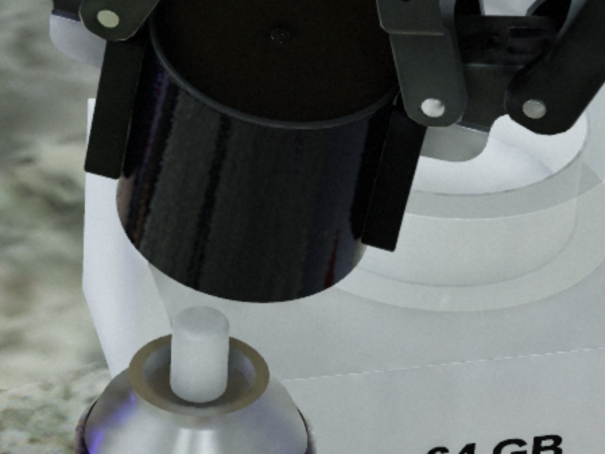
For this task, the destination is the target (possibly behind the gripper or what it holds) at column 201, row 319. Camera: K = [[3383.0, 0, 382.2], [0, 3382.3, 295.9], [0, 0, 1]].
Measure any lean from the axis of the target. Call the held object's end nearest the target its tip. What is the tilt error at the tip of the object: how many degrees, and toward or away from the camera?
9° away from the camera

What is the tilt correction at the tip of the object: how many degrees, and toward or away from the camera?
9° toward the camera

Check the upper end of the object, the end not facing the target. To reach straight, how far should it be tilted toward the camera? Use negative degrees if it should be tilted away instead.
-9°

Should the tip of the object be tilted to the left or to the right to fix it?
The tip should be tilted to the right.

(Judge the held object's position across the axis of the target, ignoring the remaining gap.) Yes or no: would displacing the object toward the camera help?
No

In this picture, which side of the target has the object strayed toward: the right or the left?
It has strayed toward the right.
